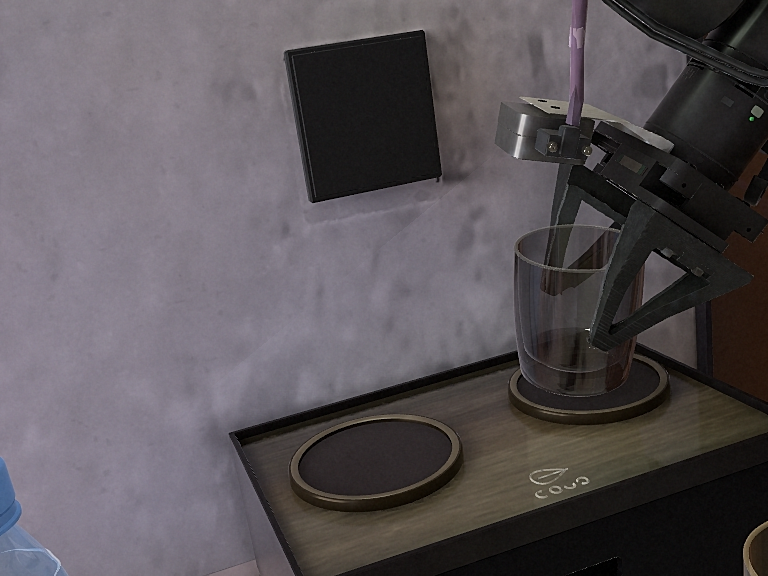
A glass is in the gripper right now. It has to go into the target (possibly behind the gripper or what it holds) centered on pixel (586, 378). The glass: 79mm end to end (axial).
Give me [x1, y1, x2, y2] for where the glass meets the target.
[390, 250, 680, 540]
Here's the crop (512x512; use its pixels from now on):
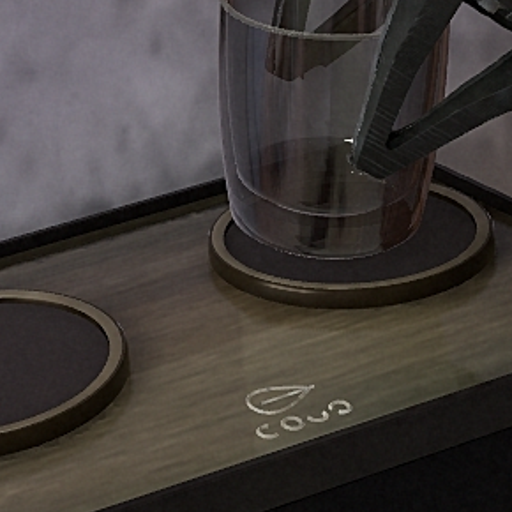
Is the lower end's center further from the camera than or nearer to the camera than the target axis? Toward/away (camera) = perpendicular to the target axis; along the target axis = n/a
Nearer
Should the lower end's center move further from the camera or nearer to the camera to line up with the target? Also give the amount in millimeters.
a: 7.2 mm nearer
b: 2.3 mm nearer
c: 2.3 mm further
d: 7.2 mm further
c
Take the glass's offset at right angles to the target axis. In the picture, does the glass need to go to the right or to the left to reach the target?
It needs to go to the right.
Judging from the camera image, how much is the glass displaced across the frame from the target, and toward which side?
7.0 mm toward the left
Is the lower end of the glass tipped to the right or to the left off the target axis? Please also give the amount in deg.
Left, 6.0 degrees
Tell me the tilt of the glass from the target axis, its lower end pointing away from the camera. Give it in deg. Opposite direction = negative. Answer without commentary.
5.8
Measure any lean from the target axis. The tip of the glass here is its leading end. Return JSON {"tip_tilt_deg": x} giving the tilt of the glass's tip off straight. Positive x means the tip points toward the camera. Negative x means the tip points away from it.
{"tip_tilt_deg": -5.8}
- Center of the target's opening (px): (347, 226)
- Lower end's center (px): (324, 213)
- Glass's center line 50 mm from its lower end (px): (329, 76)
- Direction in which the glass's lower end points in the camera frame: [0.06, 0.91, 0.40]
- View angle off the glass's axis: 60.5 degrees
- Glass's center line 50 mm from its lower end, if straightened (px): (312, 71)
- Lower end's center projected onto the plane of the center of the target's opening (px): (325, 230)
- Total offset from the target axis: 7.4 mm
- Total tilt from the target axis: 8.3 degrees
